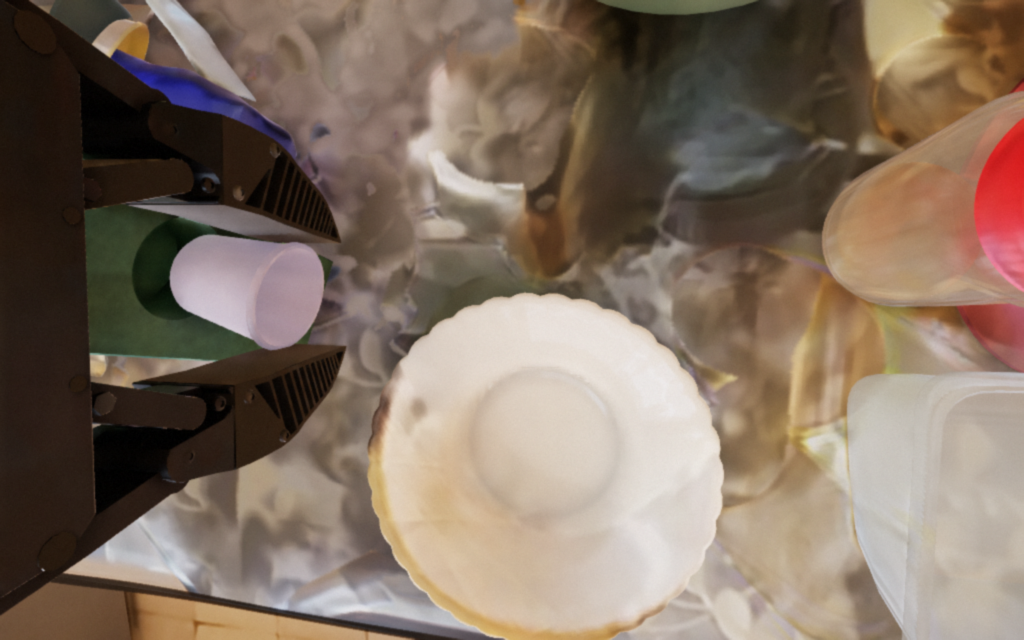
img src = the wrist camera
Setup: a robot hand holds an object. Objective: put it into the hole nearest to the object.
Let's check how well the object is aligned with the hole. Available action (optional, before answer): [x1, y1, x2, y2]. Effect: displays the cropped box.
[10, 130, 300, 420]
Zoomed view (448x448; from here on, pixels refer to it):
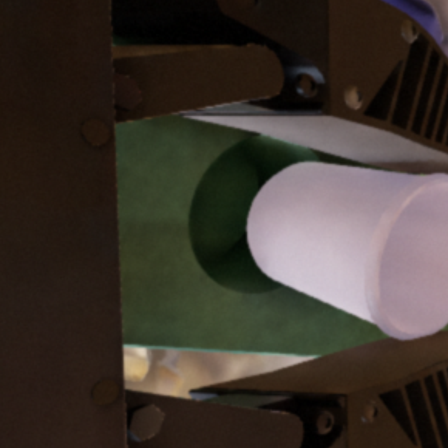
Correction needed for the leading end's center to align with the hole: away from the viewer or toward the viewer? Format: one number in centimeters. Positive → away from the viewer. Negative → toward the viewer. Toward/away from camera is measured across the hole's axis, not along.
-0.80
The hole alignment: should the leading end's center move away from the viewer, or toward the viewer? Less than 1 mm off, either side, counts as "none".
Toward
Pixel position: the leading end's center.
(298, 221)
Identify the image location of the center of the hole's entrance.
(268, 215)
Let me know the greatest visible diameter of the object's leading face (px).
122 px
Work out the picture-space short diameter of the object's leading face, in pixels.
98 px
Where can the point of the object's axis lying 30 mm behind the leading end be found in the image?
(406, 251)
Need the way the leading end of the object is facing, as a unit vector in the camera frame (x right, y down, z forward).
[-0.96, -0.25, 0.14]
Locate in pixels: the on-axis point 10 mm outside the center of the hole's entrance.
(306, 225)
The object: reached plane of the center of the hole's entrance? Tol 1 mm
Yes
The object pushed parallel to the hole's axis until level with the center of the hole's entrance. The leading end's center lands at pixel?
(296, 221)
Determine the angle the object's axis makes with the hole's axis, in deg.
1 deg
